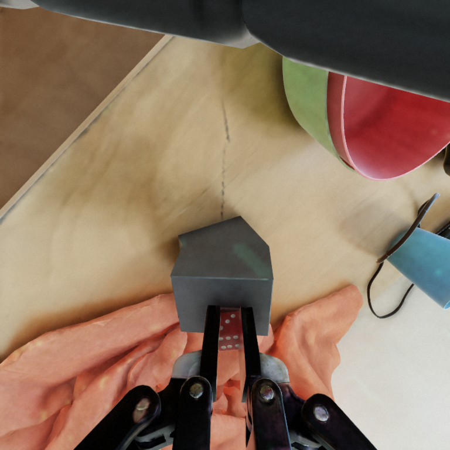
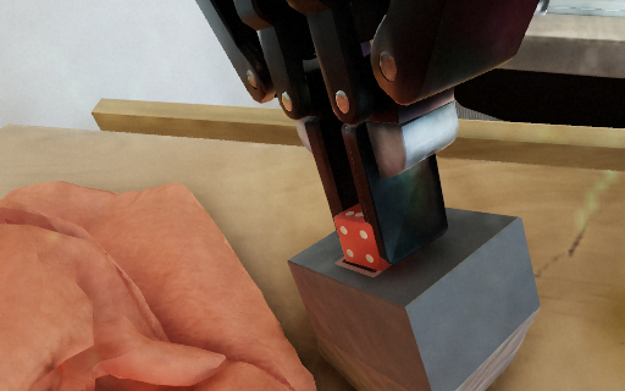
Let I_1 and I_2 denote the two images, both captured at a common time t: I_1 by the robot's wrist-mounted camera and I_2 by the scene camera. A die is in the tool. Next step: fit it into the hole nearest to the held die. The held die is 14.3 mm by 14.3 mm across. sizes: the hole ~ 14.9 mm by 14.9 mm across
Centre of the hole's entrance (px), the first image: [224, 318]
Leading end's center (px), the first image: [228, 320]
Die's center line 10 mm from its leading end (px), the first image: [229, 335]
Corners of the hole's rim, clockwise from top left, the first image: [211, 308], [237, 309], [237, 327], [212, 325]
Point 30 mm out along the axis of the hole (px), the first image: [219, 370]
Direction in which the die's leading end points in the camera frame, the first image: [0.00, -0.49, 0.87]
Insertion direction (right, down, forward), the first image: [0.08, -0.50, 0.86]
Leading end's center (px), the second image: [379, 253]
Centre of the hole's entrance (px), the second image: [375, 254]
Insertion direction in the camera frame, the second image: [0.32, 0.90, 0.30]
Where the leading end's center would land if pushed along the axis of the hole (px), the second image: [380, 256]
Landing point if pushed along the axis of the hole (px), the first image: [228, 318]
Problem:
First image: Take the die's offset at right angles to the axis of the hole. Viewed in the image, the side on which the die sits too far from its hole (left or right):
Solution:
Right
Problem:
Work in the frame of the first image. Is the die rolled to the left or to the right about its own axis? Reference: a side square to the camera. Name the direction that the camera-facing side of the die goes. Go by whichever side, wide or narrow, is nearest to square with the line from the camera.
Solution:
Left
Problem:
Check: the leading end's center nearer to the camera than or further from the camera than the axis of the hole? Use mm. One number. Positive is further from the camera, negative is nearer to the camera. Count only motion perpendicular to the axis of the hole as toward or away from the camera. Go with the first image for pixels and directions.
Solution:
0.3
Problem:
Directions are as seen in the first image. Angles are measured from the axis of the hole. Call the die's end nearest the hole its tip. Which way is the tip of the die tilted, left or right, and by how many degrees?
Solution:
Left, 5 degrees
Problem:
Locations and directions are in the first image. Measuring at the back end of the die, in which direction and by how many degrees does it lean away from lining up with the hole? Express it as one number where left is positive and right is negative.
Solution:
-5°
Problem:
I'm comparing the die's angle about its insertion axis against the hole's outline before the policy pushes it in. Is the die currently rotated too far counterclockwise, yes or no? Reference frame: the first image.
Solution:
Yes.
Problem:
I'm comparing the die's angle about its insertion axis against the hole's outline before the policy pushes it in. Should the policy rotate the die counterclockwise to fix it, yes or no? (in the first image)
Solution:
No.
